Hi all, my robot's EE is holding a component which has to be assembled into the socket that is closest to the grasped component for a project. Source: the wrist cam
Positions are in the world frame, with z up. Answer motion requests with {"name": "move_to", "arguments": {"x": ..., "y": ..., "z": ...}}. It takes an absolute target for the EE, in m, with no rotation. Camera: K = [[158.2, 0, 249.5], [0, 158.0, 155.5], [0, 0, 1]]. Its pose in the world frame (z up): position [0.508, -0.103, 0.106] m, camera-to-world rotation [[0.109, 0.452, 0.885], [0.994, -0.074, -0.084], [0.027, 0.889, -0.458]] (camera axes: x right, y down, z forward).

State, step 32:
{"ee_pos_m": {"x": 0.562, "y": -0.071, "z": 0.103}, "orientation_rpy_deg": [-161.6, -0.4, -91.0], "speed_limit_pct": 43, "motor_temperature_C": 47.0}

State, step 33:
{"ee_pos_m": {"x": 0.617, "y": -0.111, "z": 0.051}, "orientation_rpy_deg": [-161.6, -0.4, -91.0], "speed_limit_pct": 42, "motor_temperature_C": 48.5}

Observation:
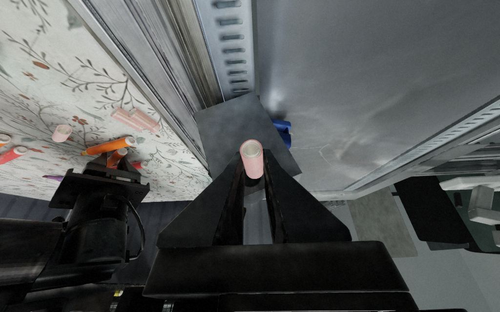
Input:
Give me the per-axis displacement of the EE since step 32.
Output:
{"x": 0.055, "y": -0.040, "z": -0.052}
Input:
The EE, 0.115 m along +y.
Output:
{"name": "move_to", "arguments": {"x": 0.617, "y": 0.004, "z": 0.051}}
